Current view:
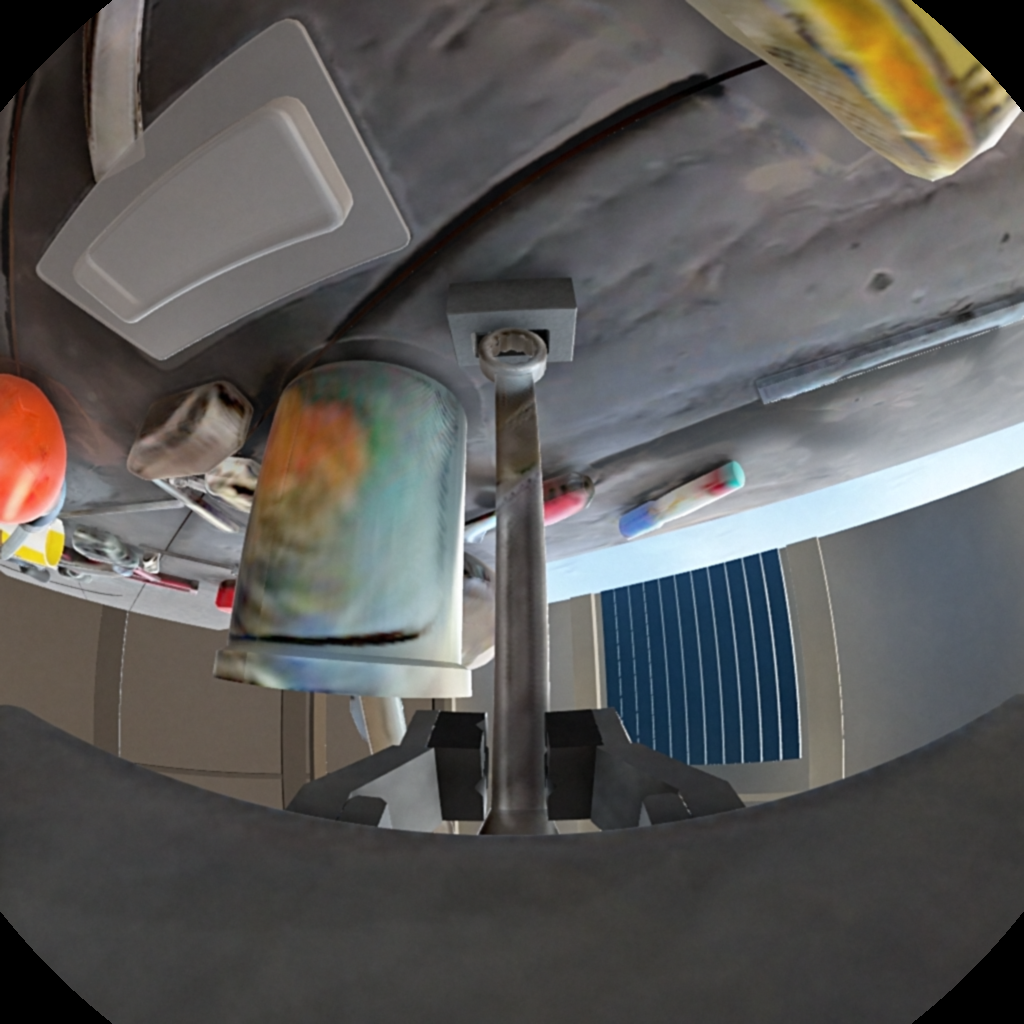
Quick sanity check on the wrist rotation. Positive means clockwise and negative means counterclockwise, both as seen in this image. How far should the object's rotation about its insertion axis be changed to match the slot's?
-2.9°

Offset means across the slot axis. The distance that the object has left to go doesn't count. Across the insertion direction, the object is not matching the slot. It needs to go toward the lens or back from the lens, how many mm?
Back from the lens, 6 mm.

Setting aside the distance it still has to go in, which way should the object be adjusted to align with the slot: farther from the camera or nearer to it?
Farther

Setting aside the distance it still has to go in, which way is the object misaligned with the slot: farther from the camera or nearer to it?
Nearer

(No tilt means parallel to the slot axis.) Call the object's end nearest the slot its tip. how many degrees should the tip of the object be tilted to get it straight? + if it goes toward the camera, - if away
+5.8°

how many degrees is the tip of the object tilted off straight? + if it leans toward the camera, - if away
-5.8°
